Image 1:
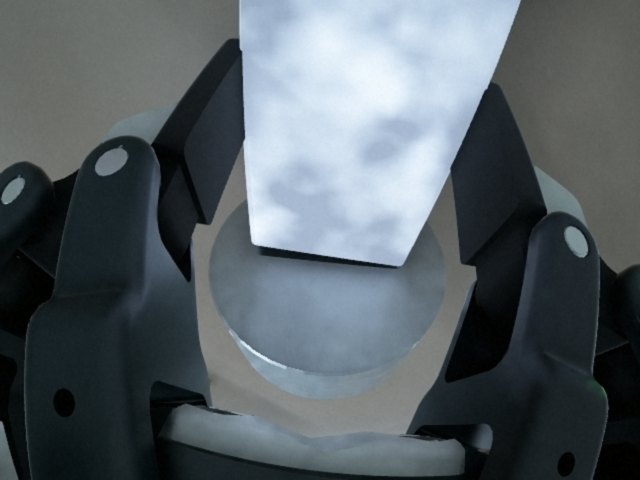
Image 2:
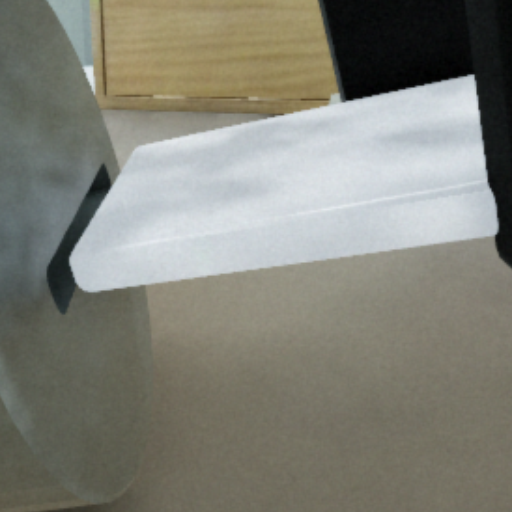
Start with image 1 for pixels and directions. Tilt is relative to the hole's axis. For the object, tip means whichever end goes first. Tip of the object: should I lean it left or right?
Right.
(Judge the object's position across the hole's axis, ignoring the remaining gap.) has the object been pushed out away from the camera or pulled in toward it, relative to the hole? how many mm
pulled in toward the camera, 1.9 mm
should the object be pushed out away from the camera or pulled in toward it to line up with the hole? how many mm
pushed out away from the camera, 1.9 mm
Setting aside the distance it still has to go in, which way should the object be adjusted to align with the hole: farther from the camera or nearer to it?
Farther
